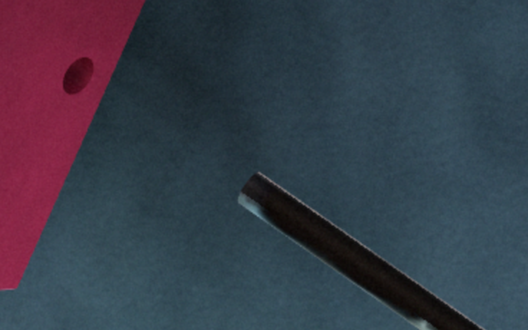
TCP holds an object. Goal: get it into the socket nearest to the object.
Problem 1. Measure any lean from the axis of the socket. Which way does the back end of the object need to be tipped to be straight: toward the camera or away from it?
The back end needs to be tipped toward the camera.
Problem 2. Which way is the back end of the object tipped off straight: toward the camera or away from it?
The back end is tipped away from the camera.
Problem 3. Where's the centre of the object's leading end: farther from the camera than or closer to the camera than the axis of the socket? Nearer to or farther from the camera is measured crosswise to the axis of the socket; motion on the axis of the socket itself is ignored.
Closer
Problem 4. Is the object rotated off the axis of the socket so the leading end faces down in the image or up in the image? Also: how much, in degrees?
0 degrees
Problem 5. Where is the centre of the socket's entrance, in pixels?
[78, 75]
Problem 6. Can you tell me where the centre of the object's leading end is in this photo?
[249, 187]
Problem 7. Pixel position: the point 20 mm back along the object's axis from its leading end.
[398, 291]
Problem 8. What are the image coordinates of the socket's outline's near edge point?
[67, 68]
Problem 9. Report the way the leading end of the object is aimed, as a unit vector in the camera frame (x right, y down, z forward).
[-0.82, -0.57, 0.04]
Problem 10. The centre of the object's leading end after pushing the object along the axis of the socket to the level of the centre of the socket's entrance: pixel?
[67, 60]
